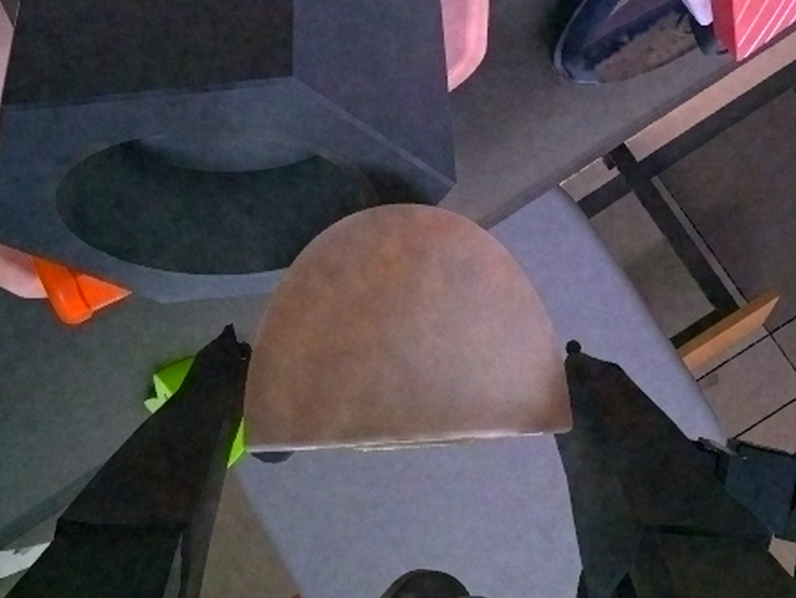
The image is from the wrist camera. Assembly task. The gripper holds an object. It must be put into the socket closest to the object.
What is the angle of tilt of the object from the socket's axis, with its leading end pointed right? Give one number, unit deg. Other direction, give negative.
-1

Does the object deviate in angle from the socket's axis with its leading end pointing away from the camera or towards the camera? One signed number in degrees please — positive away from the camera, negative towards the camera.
-15

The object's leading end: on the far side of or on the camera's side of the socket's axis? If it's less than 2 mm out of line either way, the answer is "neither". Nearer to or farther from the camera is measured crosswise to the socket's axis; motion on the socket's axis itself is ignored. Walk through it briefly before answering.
Leading end at (399, 207), socket at (215, 212)
Gap along the axis ≈ 3.4 mm
Pushed straight in, it lands at (398, 184)
Its miss has a component of 26.6 px towards the camera
Scale that way ≈ 3.69 px/mm
Offset = 26.6 / 3.69 = 7.2 mm
Answer: Camera's side
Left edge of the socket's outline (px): (57, 213)
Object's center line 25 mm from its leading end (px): (407, 408)
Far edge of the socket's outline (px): (225, 275)
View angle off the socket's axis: 62°
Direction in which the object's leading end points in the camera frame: [-0.06, -0.96, 0.28]
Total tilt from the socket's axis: 15°
